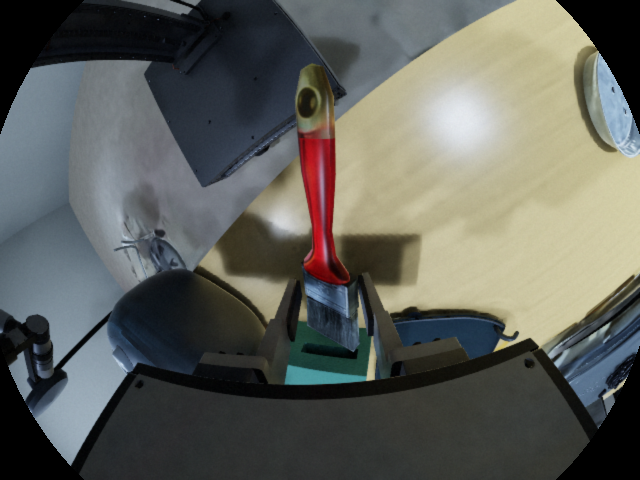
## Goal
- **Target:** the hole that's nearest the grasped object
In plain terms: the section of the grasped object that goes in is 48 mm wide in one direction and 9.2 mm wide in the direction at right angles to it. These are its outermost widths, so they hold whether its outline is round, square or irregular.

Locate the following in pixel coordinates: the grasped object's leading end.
(332, 334)

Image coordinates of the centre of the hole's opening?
(329, 351)

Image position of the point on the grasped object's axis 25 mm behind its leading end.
(330, 316)

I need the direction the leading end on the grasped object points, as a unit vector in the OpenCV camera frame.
[0.09, 0.84, 0.53]

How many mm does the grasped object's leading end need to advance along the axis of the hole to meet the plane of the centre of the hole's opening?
23.3 mm

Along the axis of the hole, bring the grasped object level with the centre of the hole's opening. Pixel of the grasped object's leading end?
(333, 350)

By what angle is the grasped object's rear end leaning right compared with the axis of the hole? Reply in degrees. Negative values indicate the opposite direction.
-1

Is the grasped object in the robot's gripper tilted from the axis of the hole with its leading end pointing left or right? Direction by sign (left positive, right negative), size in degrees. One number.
-1

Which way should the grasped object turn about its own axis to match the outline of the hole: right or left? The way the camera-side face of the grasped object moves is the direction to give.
Right

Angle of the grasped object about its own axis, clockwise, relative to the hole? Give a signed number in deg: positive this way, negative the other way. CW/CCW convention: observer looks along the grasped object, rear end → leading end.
25

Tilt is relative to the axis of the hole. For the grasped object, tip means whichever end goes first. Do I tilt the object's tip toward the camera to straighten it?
Yes.

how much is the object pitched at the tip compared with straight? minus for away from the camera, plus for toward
-5°
